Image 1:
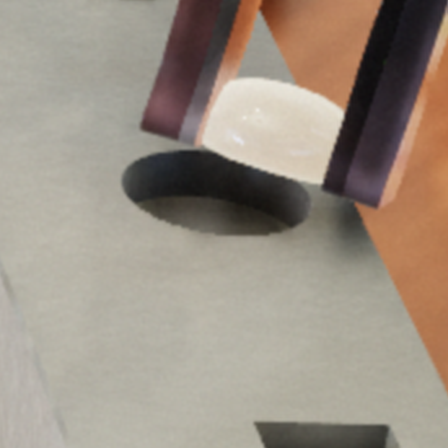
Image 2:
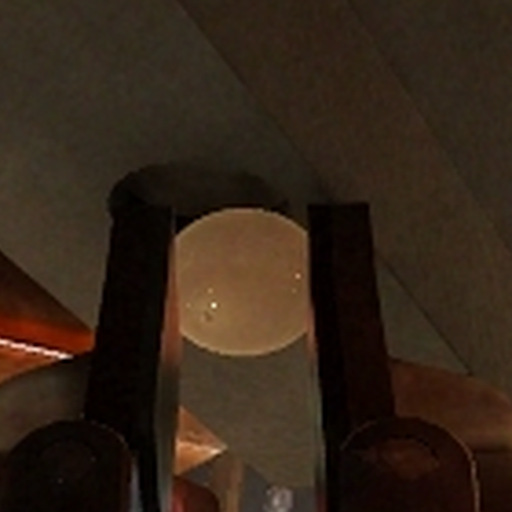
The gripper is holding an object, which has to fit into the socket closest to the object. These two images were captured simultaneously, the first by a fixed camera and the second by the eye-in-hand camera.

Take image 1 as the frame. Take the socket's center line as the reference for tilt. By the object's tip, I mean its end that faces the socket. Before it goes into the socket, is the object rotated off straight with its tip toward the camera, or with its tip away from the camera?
It's rotated with its tip toward the camera.

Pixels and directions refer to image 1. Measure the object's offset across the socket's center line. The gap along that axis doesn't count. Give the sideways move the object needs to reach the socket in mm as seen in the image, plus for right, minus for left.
-5.4 mm

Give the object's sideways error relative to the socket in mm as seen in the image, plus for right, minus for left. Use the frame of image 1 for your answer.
+5.4 mm

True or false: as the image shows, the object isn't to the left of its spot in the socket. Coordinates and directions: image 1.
True

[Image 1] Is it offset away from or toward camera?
Toward

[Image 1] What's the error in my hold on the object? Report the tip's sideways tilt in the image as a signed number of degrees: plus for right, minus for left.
-8°

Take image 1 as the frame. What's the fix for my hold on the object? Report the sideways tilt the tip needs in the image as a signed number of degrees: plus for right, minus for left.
8°
